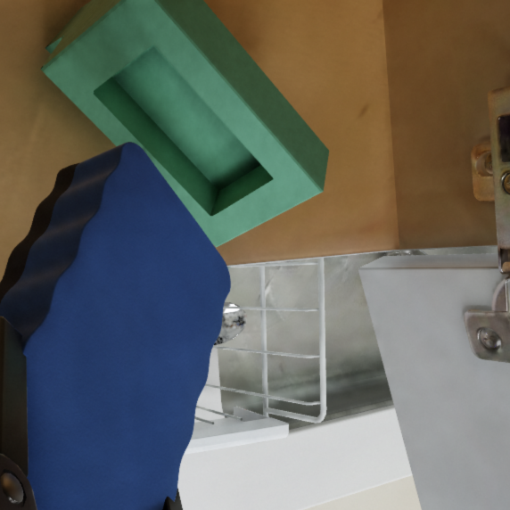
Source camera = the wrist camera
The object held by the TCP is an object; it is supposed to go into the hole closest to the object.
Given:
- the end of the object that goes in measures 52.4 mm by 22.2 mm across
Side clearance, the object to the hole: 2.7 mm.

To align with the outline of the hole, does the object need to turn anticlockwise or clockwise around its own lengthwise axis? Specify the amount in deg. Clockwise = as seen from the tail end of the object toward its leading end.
10° anticlockwise
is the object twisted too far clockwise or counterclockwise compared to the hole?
clockwise
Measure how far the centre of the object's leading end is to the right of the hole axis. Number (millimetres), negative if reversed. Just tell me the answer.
0.3
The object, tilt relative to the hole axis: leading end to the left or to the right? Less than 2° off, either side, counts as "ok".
ok
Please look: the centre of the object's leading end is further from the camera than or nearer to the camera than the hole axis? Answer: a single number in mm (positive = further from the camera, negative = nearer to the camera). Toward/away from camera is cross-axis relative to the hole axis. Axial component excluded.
-3.9
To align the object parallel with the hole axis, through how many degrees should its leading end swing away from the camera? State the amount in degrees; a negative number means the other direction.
1
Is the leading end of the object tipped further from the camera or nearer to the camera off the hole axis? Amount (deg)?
1° nearer
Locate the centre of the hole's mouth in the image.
(184, 137)
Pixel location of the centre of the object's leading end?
(154, 218)
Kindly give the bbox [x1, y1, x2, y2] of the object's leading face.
[71, 138, 231, 286]
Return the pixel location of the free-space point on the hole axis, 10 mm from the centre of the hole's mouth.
(177, 155)
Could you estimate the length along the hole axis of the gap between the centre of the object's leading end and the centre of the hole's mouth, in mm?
44.7
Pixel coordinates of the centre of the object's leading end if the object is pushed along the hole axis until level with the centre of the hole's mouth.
(189, 128)
